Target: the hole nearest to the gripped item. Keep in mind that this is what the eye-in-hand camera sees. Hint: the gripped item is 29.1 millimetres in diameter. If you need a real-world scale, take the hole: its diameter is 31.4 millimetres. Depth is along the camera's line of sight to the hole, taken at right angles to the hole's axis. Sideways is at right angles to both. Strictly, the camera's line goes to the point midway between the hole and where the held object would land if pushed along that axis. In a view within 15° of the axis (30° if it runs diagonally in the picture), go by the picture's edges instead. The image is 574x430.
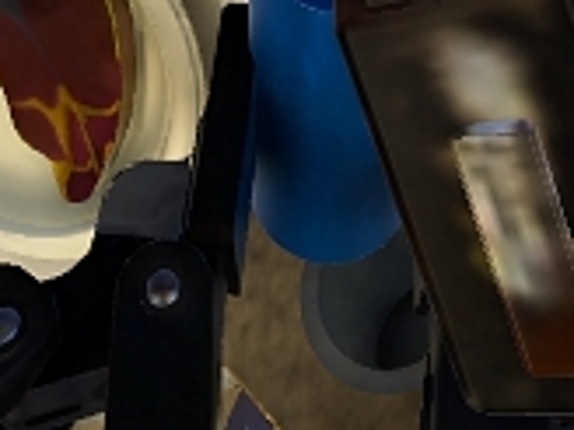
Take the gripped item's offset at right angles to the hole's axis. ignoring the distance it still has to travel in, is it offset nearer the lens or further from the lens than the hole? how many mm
further from the lens, 2 mm
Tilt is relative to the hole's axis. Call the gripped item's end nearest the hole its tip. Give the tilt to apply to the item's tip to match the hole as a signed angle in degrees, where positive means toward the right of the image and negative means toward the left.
+22.2°
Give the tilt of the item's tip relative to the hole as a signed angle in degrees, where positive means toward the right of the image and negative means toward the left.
-22.2°
